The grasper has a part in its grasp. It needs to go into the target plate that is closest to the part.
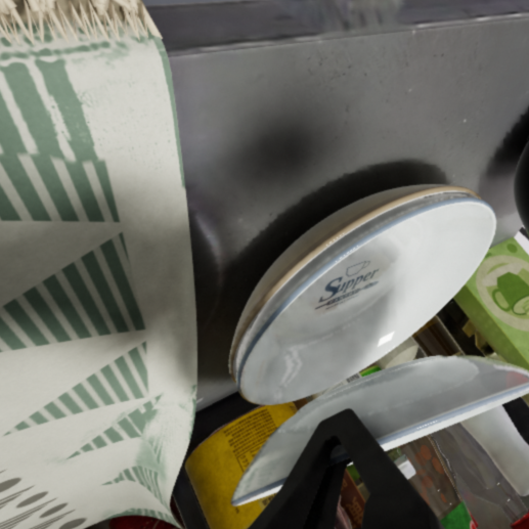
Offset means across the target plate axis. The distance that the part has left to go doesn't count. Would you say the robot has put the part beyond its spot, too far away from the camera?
No

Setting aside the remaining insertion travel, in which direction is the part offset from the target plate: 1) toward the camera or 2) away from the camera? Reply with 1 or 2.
1

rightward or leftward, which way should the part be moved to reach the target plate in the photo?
rightward

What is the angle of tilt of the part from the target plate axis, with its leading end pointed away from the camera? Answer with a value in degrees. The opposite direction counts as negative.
-2

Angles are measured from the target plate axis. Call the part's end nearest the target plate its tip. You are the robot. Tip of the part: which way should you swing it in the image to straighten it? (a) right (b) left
b

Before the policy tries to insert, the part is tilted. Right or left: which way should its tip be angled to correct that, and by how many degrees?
Left, 15 degrees

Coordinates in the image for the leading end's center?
(373, 388)

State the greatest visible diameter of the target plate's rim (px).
301 px

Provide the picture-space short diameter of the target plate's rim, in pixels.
101 px

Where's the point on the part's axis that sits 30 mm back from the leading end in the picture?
(392, 442)

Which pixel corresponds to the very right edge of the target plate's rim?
(493, 232)

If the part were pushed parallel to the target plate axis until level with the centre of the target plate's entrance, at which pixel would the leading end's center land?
(334, 330)

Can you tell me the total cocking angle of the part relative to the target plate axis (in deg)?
15°
